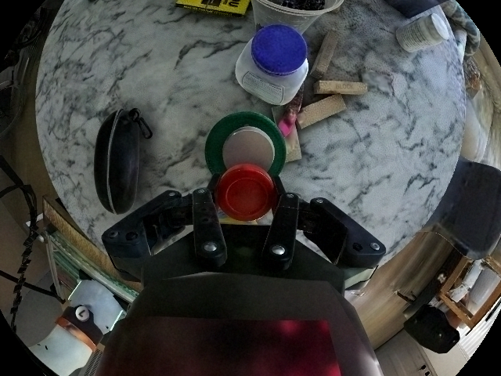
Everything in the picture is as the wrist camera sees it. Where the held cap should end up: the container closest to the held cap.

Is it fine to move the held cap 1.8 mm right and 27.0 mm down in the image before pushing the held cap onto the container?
Not yet. That move goes the wrong way. Swing the held cap's tail end 5° up in the image, pivoting on its leading end. Shift the held cap 1.8 mm right and 27.0 mm up in the image. Then guide it straight on.
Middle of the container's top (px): (248, 155)
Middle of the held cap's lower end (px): (245, 189)
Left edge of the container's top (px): (222, 156)
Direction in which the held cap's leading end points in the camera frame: [0.00, -0.39, 0.92]
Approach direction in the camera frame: [0.00, -0.31, 0.95]
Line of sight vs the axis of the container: 9°
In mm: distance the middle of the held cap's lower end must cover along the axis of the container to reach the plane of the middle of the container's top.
Unclear when looking along the axis: probably 0 to 16 mm. A look from the side would help.
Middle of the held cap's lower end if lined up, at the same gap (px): (248, 156)
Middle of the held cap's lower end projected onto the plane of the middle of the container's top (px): (246, 189)
